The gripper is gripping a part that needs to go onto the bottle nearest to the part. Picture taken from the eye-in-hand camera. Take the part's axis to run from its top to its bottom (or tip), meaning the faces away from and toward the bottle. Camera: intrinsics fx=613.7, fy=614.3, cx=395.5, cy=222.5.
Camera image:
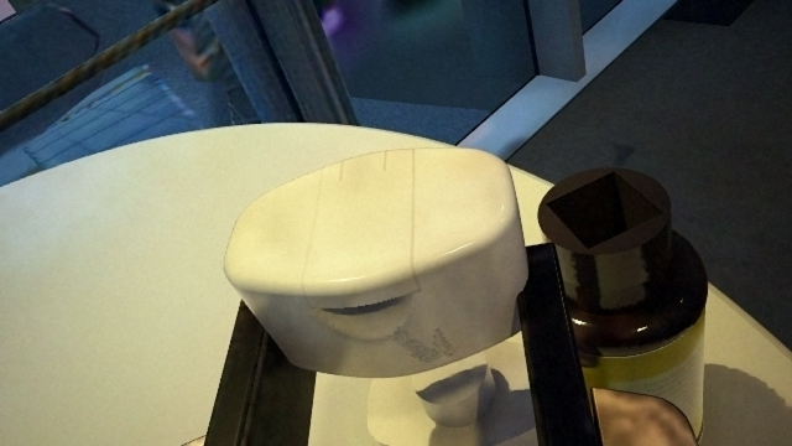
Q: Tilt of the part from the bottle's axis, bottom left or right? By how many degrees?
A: 1 deg left

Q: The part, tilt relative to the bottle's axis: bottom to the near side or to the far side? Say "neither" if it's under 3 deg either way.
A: neither

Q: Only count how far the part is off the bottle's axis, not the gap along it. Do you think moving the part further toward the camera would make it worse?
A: Yes

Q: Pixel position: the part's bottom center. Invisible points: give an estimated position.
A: (402, 303)

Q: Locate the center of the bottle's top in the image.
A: (447, 368)

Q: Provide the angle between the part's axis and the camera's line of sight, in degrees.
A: 41

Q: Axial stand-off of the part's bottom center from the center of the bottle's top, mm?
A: 35.5 mm

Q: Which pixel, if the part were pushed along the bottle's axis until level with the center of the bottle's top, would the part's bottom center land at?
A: (451, 407)
